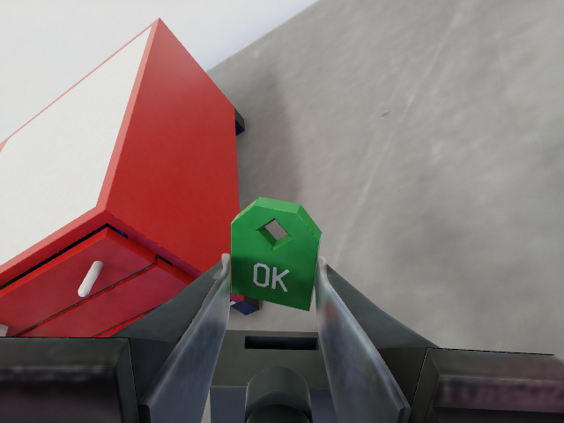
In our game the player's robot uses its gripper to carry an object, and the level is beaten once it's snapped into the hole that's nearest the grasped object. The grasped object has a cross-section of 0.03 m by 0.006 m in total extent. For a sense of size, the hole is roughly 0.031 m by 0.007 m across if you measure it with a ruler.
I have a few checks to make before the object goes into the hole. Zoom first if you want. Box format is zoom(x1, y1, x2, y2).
zoom(160, 140, 440, 420)
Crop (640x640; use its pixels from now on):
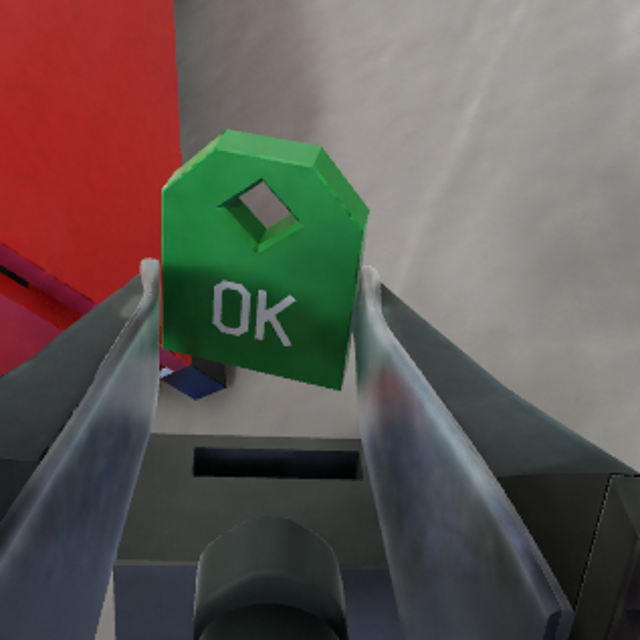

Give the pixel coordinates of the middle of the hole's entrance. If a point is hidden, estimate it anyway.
(277, 463)

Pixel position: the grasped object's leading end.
(254, 358)

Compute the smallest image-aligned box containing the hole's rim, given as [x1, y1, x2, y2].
[191, 447, 364, 480]

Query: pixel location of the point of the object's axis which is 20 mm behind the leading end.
(261, 260)

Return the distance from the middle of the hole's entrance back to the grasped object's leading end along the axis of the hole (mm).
28.2

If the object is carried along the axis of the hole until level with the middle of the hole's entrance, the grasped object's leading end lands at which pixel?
(247, 484)

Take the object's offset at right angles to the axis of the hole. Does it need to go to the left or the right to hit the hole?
right

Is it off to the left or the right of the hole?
left

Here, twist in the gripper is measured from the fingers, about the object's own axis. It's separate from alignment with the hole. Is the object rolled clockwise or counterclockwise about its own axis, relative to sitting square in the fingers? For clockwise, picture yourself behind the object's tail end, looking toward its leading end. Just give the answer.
clockwise

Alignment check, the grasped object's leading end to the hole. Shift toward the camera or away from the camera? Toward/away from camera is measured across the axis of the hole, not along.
away

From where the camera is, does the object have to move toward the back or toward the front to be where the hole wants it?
back

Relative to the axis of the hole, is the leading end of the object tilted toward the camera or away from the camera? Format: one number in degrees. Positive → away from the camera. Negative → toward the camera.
+5

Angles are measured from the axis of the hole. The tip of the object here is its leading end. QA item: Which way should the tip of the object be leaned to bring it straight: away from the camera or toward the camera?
The tip should be leaned 5° toward the camera.

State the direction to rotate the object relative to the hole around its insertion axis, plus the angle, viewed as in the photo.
counterclockwise, 16°

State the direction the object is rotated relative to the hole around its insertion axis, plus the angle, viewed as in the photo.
clockwise, 16°
